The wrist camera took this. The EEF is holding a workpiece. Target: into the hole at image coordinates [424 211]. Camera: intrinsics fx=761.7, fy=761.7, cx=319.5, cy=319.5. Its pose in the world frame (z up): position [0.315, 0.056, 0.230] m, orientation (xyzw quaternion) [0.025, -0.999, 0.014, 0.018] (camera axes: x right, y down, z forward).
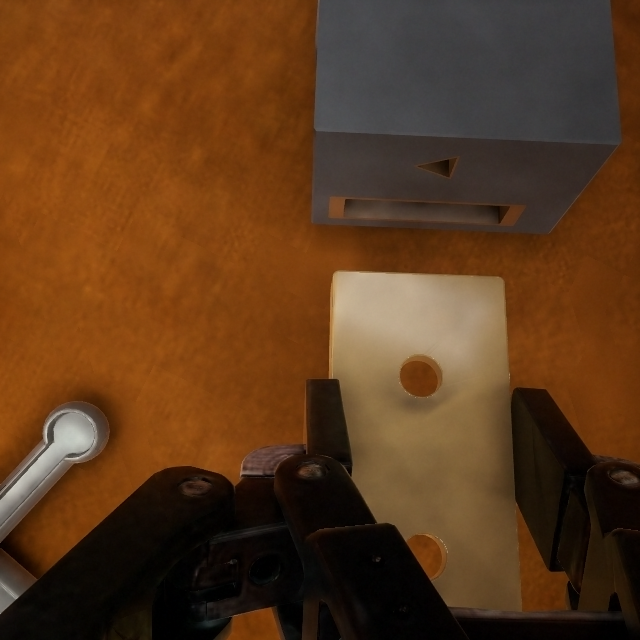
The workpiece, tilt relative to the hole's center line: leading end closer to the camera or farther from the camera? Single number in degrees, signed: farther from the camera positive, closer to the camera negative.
+1

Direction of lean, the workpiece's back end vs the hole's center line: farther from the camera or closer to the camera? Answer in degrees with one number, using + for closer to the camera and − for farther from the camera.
+1

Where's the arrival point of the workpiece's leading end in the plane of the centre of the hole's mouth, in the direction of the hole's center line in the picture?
(416, 196)

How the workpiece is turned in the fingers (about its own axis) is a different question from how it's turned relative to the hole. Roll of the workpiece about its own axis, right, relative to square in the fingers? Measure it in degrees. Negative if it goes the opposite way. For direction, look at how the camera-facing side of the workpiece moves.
-1

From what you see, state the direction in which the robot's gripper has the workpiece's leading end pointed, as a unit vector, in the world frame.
[0.01, -0.96, -0.28]

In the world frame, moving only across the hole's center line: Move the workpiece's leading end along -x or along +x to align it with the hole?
-x

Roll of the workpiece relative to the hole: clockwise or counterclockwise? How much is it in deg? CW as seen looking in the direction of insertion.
1 degree clockwise

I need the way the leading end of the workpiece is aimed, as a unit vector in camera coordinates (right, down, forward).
[0.02, -0.95, 0.30]

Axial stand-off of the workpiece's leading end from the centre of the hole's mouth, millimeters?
22 mm

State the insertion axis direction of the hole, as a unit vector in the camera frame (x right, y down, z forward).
[0.04, -0.96, 0.28]

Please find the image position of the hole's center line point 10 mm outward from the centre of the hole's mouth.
(424, 248)

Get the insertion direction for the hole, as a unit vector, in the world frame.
[0.00, -0.97, -0.26]

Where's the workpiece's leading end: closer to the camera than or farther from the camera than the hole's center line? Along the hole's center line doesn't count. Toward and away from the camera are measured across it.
closer

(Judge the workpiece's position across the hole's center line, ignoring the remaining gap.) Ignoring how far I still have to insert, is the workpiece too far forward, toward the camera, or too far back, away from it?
It's too far forward.

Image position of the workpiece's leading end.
(415, 279)

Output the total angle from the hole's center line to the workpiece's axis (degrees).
1
